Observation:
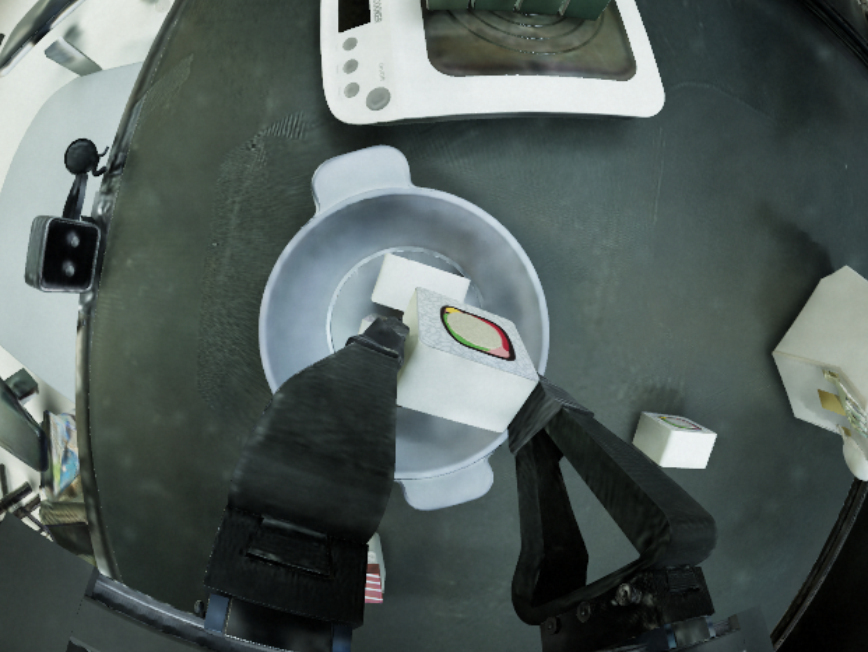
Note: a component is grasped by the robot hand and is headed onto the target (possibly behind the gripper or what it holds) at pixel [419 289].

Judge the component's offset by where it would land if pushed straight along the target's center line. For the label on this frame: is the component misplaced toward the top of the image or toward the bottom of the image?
Bottom
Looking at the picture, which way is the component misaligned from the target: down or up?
Down
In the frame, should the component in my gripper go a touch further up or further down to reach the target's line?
up
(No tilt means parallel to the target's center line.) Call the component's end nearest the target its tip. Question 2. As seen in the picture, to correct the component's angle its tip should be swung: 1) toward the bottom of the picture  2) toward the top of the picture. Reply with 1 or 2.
1
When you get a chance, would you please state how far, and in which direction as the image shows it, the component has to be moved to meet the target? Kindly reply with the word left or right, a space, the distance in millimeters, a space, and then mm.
left 8 mm
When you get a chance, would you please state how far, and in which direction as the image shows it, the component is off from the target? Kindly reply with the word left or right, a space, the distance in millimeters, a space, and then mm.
right 8 mm
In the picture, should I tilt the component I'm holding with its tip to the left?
No
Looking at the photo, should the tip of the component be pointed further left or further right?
It should be pointed further right.
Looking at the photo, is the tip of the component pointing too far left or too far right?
It's pointing too far left.
